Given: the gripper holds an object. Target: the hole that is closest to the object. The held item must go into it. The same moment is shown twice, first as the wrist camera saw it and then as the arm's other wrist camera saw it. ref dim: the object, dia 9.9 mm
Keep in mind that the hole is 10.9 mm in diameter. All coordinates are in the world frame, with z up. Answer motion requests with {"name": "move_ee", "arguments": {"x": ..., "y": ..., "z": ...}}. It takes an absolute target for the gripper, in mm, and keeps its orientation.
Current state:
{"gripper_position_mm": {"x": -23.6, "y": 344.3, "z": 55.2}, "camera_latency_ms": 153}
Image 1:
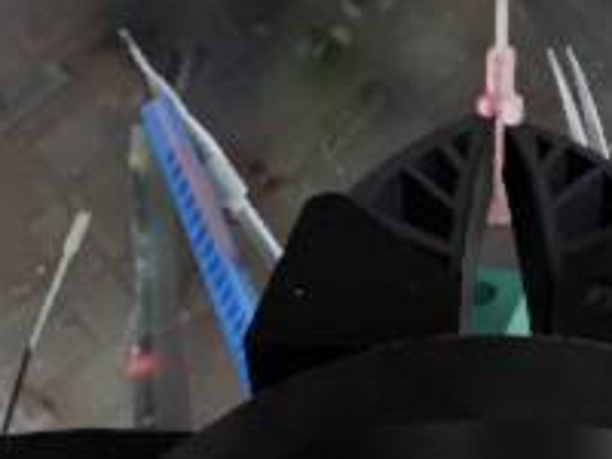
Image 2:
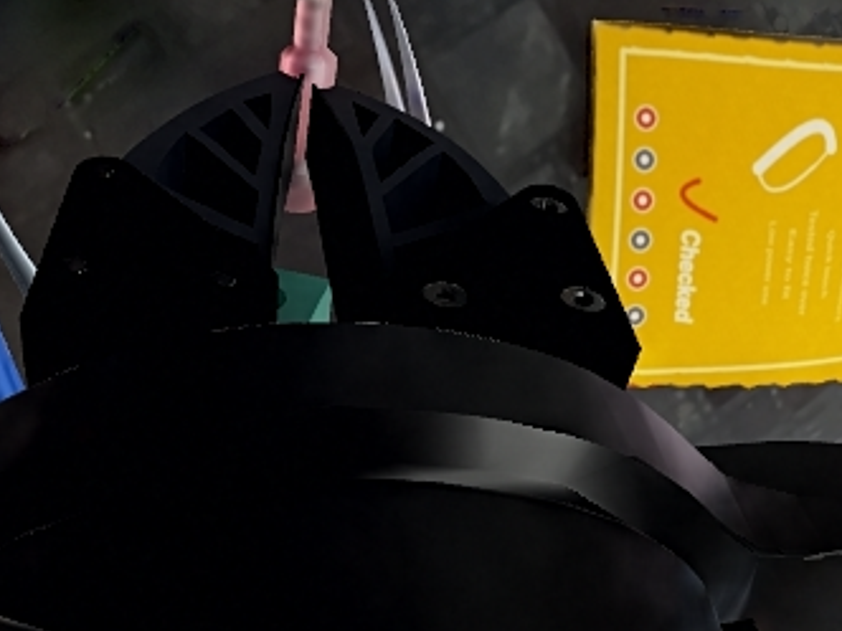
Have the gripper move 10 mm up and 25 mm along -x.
{"name": "move_ee", "arguments": {"x": -48.6, "y": 344.3, "z": 65.2}}
